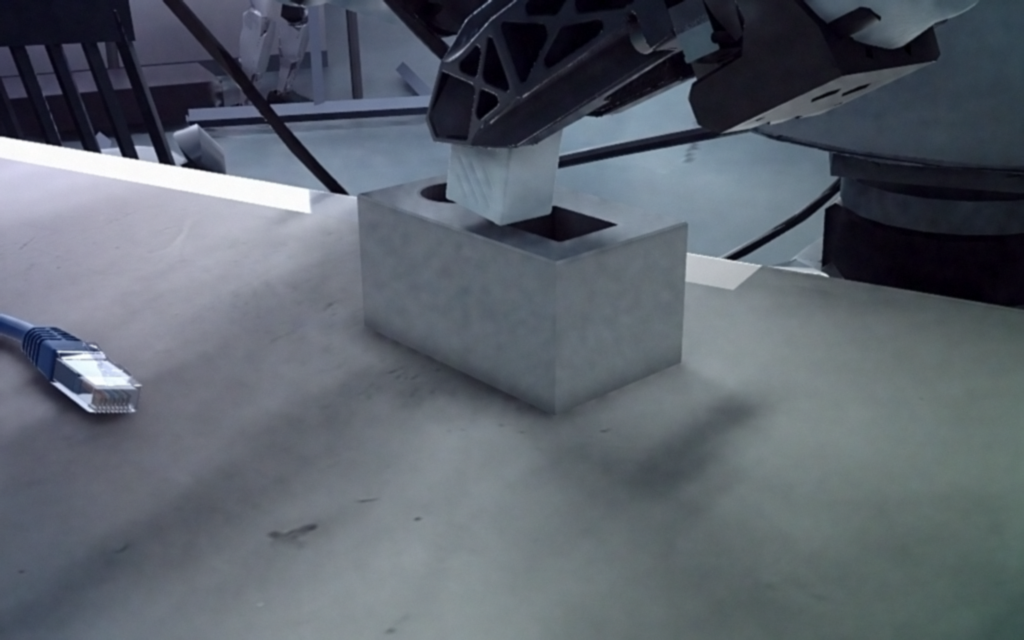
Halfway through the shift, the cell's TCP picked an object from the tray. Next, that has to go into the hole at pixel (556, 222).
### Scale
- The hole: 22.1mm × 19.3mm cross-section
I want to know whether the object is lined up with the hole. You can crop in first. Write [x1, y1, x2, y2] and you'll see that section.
[290, 0, 660, 370]
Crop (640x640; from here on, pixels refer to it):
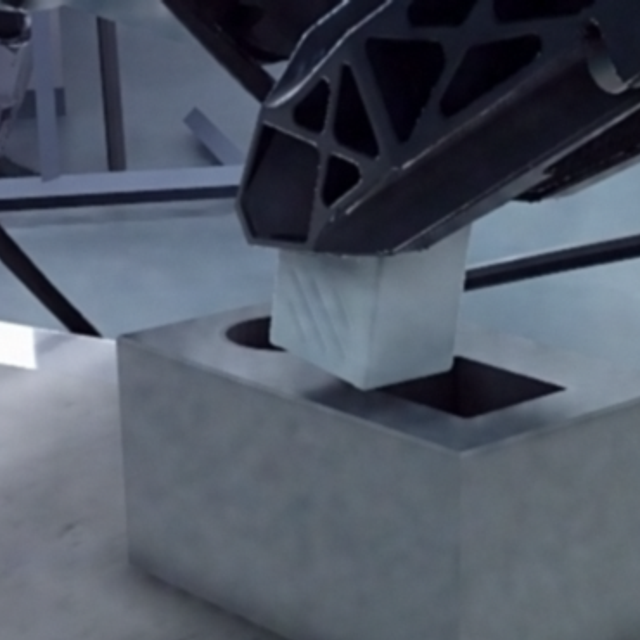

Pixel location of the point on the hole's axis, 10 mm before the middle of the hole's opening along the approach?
(461,313)

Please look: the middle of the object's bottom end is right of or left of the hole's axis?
Left

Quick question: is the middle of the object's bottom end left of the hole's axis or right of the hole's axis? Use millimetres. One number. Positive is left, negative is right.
+13.6

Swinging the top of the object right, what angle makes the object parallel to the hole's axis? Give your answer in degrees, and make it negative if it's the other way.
-7

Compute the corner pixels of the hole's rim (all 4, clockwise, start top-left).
(353,382), (455,354), (569,388), (466,419)

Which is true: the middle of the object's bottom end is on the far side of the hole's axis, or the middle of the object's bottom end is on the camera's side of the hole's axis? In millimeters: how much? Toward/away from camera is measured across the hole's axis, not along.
Camera's side, 0.7 mm

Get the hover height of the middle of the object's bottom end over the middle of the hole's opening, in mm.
4.2 mm

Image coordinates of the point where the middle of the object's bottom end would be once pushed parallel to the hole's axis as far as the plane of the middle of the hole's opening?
(360,387)

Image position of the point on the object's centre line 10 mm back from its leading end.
(368,287)

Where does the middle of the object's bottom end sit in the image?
(360,357)

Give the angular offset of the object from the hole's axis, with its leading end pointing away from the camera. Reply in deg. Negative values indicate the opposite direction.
+4

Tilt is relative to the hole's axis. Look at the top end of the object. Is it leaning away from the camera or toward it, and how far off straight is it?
Toward the camera, 4 degrees

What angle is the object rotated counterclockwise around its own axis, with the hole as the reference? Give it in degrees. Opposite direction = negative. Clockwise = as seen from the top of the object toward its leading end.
+1

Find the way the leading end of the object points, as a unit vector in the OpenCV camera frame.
[-0.12, 0.89, 0.44]
